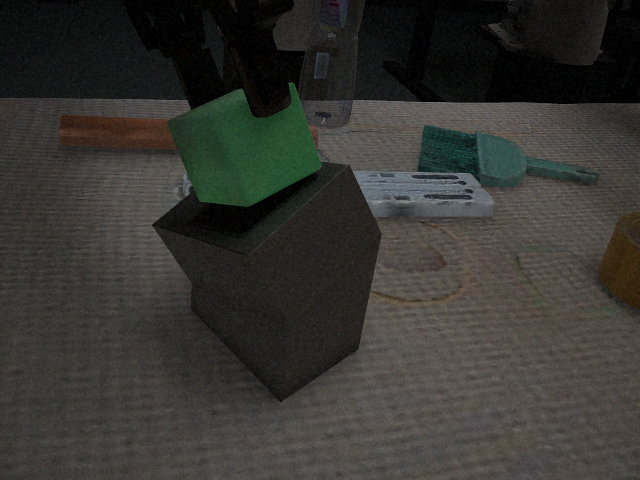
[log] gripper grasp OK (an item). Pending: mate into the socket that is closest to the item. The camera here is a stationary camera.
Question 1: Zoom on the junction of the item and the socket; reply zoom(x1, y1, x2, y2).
zoom(130, 30, 390, 290)
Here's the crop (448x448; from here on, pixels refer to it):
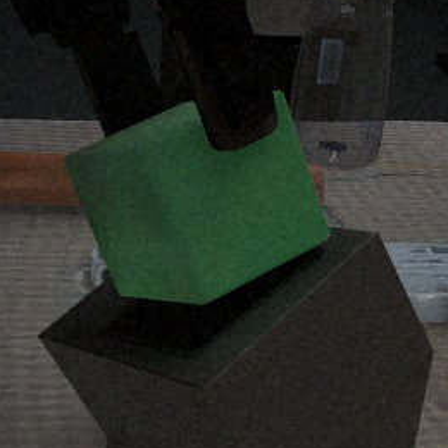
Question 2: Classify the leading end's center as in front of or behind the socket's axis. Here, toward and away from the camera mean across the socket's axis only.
in front
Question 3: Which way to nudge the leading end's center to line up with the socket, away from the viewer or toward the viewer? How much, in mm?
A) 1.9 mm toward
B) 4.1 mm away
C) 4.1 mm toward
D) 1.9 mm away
B
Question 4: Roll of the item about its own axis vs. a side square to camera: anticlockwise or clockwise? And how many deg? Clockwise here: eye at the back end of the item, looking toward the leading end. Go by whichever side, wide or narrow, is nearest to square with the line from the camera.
anticlockwise, 30°
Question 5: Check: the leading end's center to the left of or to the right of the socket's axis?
right
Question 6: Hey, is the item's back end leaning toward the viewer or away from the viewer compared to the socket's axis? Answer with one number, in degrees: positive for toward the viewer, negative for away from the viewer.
-8
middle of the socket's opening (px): [207, 292]
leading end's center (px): [223, 267]
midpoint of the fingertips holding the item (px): [190, 135]
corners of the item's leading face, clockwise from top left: [117, 296], [235, 233], [333, 237], [208, 309]
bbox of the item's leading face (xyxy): [117, 233, 333, 309]
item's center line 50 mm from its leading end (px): [169, 123]
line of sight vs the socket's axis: 65°
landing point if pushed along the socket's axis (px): [232, 284]
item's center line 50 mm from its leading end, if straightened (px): [150, 138]
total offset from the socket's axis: 9.7 mm
